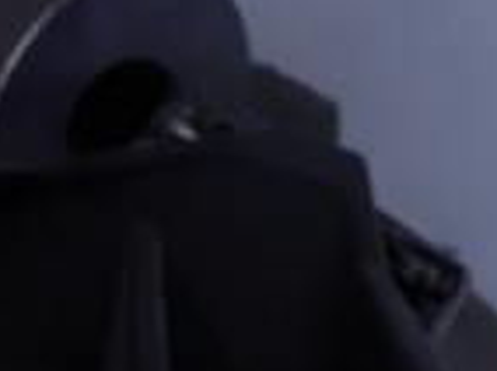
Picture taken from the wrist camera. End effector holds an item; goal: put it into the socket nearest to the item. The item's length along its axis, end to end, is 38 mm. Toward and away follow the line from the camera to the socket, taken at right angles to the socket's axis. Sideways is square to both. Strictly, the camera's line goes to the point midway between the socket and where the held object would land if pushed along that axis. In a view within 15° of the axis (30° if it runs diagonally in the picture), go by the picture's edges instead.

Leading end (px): (157, 145)
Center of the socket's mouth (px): (125, 122)
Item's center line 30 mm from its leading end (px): (376, 288)
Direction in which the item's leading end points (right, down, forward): [-0.80, -0.51, 0.30]
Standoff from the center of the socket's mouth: 6.1 mm
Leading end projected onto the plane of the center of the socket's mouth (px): (123, 124)
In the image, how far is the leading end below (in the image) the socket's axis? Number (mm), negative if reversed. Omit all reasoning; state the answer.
+0.2
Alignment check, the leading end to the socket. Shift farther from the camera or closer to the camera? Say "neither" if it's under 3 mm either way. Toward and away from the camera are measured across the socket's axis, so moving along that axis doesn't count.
neither
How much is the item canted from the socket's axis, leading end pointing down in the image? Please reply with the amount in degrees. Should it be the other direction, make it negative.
-1
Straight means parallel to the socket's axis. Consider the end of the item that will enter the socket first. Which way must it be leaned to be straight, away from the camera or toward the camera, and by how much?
Away from the camera, 23°
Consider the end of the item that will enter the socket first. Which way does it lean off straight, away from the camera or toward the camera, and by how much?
Toward the camera, 23°
